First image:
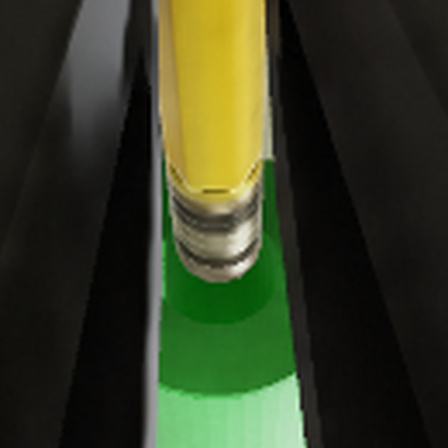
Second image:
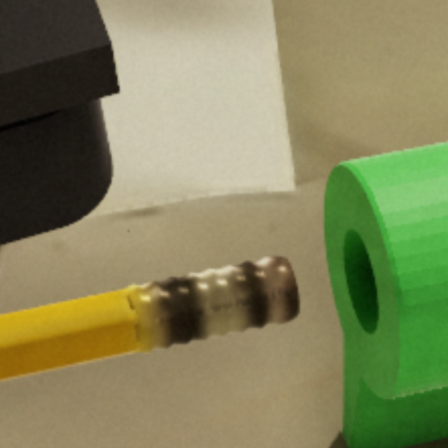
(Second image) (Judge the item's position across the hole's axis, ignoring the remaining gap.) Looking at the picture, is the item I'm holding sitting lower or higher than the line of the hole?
higher
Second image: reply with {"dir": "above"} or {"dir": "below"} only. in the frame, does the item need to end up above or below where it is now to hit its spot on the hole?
{"dir": "below"}
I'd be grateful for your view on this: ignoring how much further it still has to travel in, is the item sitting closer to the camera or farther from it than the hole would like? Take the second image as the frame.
closer
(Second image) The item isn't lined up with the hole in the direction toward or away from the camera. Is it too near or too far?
Too near
